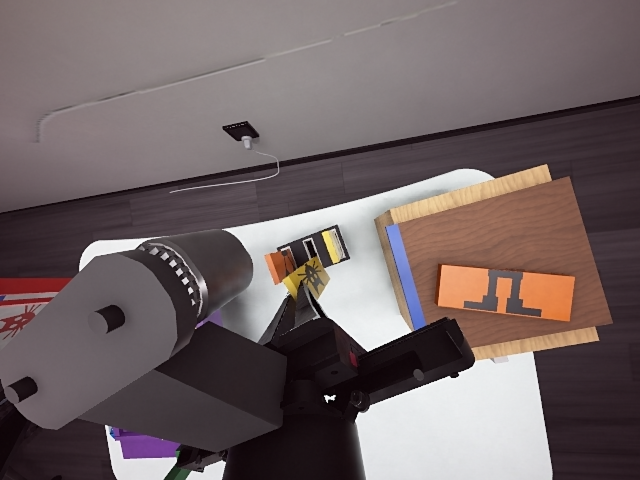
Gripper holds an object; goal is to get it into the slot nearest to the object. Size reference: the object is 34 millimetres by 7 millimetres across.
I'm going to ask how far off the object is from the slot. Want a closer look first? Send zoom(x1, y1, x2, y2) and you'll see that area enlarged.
zoom(280, 220, 380, 320)
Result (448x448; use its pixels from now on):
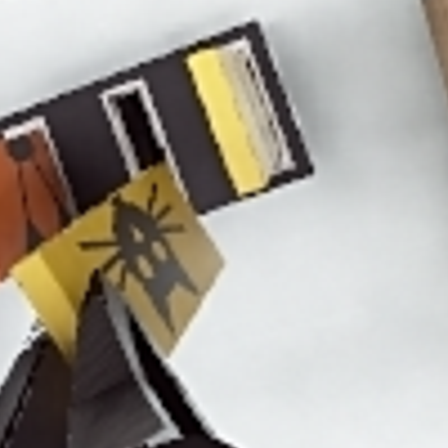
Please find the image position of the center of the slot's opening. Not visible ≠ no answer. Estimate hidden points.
[145, 148]
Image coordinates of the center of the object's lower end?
[184, 218]
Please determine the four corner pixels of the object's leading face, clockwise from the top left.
[142, 172], [162, 160], [227, 263], [206, 275]
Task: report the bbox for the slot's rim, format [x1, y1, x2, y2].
[107, 85, 182, 212]
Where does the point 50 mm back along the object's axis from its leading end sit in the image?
[135, 271]
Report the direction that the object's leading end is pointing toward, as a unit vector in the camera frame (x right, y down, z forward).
[0.23, -0.10, 0.97]
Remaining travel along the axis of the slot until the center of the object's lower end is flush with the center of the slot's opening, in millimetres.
Can't tell exactly from nearly end-on: probably 12 to 41 mm. A look from the side would help.
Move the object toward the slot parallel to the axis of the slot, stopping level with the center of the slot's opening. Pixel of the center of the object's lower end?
[194, 205]
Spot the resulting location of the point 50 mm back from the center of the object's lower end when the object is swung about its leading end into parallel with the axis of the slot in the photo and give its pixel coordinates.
[153, 255]
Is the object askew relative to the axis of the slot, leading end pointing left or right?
right
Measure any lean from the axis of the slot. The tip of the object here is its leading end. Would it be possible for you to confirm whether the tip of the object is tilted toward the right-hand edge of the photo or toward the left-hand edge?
It is tilted toward the right-hand edge.
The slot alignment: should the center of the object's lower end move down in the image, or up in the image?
up
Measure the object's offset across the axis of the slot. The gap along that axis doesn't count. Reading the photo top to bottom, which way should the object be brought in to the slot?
Toward the top
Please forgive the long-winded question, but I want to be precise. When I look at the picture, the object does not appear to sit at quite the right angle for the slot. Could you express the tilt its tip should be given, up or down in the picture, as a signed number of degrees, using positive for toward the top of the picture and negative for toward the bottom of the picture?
-4°
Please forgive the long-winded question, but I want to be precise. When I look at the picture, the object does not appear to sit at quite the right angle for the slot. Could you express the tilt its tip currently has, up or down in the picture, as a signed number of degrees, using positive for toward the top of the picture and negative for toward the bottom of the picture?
+4°
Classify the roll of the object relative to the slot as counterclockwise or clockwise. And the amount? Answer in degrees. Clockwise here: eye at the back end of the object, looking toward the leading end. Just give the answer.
counterclockwise, 11 degrees
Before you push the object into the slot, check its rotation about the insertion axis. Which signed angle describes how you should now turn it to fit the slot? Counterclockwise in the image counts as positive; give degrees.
-11°
